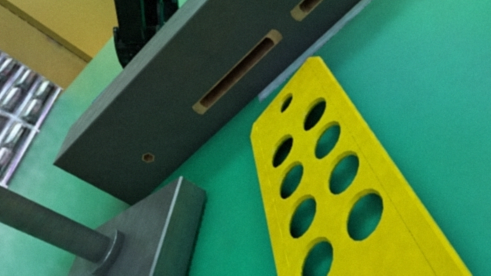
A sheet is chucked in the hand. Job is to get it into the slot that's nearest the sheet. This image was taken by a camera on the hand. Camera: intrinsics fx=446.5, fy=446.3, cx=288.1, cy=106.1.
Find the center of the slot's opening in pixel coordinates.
(235, 73)
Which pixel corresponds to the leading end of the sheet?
(282, 92)
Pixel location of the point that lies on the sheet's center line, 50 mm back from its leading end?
(302, 143)
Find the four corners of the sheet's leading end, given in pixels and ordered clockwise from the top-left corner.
(309, 54), (314, 58), (256, 127), (251, 124)
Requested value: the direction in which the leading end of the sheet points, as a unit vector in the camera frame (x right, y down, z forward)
[-0.17, -0.44, 0.88]
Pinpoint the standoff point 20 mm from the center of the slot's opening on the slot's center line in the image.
(236, 92)
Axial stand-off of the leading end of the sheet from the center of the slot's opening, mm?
30.3 mm
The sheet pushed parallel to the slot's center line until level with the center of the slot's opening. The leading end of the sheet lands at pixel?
(276, 63)
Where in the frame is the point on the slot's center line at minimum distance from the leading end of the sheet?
(237, 103)
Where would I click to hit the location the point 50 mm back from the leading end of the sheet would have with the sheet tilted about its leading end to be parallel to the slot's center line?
(296, 156)
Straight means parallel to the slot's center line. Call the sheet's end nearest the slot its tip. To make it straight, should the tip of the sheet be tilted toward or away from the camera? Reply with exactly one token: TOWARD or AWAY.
TOWARD
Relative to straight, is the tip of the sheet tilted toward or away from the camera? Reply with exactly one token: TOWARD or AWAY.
AWAY
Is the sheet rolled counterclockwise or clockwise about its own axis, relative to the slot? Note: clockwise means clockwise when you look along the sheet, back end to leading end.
counterclockwise
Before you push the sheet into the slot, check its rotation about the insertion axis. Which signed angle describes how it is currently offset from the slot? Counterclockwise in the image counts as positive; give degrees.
+6°
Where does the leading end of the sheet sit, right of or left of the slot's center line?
right
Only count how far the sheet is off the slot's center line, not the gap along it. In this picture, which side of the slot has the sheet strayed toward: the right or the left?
It has strayed toward the right.
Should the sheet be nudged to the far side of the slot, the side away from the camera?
Yes
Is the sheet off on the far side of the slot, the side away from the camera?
No
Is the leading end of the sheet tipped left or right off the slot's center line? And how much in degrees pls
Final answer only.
left, 3 degrees
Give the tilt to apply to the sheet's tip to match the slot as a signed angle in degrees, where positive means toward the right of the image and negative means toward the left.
+3°
